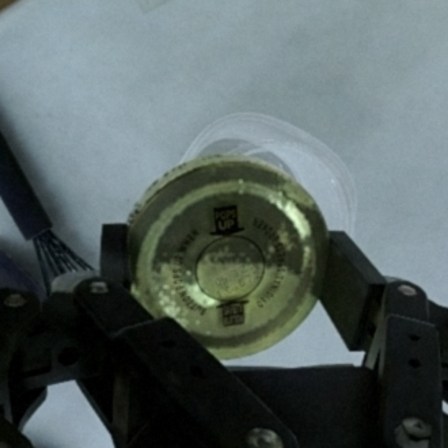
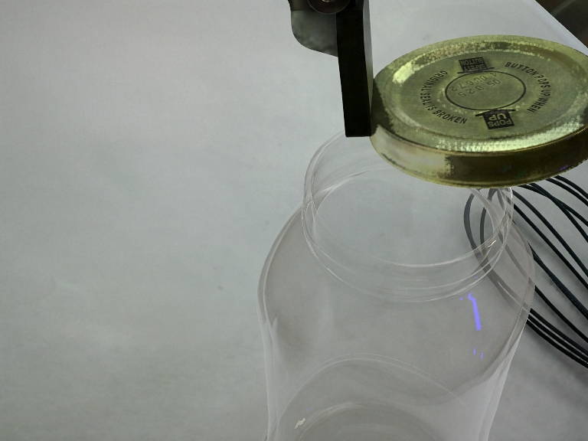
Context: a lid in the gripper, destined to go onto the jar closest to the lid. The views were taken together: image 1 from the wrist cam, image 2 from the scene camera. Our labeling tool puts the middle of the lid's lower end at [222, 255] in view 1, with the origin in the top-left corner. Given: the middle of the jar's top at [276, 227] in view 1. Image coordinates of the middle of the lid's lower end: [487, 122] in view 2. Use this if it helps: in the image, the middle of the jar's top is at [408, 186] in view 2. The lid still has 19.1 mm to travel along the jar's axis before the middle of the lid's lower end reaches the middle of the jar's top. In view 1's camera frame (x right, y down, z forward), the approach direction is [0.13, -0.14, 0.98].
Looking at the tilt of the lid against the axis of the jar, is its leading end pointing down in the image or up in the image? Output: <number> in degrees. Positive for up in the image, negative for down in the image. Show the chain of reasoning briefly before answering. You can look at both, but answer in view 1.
Leading end at [222, 255]
10 mm back along its center line: [229, 268]
If it were straight, that would be at [225, 261]
The difference has a component of 7.6 px down in the image
At about 3.31 px/mm, that's 7.6 / 3.31 = 2.3 mm
Its tail end leans asin(2.3 / 10) = 13° that way, so its leading end points up in the image
Answer: 13
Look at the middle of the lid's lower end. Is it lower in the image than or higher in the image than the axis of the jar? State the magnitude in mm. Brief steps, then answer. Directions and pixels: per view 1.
Leading end at [222, 255], jar at [276, 227]
Gap along the axis ≈ 19.1 mm
Pushed straight on, it lands at [218, 247]
Its miss has a component of 20.9 px down in the image
Scale that way ≈ 2.84 px/mm
Offset = 20.9 / 2.84 = 7.4 mm
Answer: 7.4 mm lower
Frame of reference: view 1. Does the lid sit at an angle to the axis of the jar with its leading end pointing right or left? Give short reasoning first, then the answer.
Leading end at [222, 255]
10 mm back along its center line: [229, 268]
If it were straight, that would be at [225, 261]
The difference has a component of 4.6 px right
At about 3.32 px/mm, that's 4.6 / 3.32 = 1.4 mm
Its tail end leans asin(1.4 / 10) = 8° that way, so its leading end points left
Answer: left
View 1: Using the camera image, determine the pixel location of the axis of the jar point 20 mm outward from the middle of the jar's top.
[286, 234]
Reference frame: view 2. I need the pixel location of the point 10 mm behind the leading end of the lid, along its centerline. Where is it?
[486, 90]
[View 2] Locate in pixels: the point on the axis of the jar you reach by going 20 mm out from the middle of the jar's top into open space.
[415, 135]
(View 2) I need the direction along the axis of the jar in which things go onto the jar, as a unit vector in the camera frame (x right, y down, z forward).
[-0.01, 0.66, 0.75]
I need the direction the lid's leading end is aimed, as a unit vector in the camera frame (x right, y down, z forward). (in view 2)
[0.12, 0.81, 0.57]
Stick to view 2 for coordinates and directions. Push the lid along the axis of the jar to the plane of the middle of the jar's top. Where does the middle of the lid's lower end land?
[478, 170]
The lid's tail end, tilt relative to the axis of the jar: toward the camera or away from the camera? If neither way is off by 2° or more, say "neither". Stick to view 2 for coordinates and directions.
away
